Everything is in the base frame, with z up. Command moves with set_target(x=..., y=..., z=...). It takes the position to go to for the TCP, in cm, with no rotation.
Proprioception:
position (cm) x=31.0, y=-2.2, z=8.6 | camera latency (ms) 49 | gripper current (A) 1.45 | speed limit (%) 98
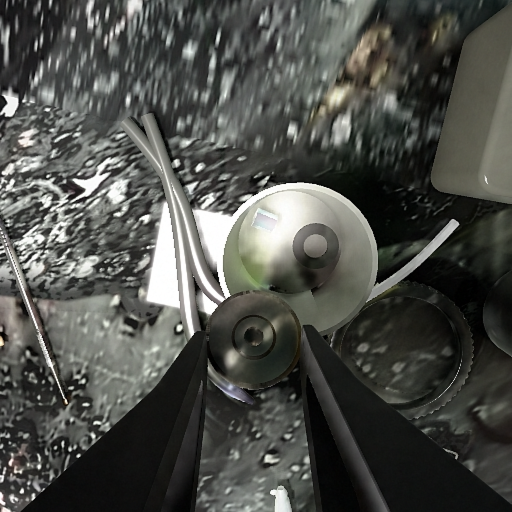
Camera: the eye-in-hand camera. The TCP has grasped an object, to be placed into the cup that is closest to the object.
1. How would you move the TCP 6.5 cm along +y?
set_target(x=31.0, y=4.3, z=8.6)
